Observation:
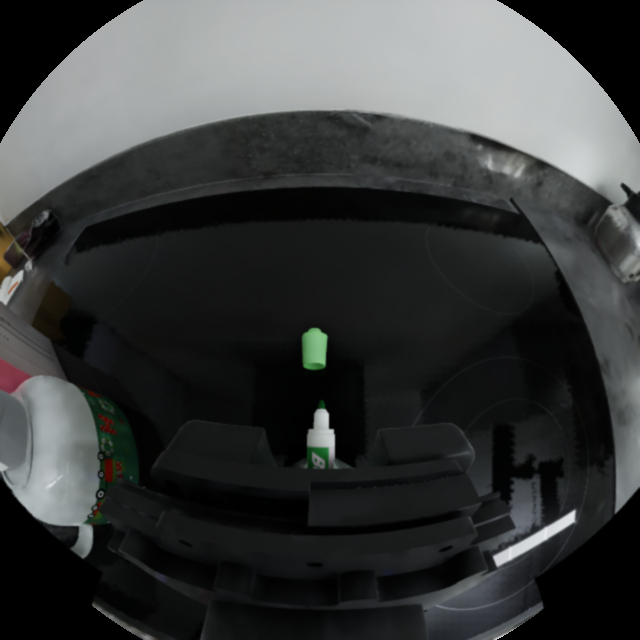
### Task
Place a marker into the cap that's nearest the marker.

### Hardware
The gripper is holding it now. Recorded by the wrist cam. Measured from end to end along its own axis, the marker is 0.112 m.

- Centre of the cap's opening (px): (314, 366)
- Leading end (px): (321, 400)
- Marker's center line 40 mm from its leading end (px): (320, 461)
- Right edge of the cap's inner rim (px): (324, 366)
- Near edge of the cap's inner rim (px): (313, 362)
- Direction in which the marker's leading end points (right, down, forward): [0.01, -0.90, 0.44]
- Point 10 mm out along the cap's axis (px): (313, 379)
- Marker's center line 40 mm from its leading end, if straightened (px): (321, 461)
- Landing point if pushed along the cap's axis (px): (321, 363)
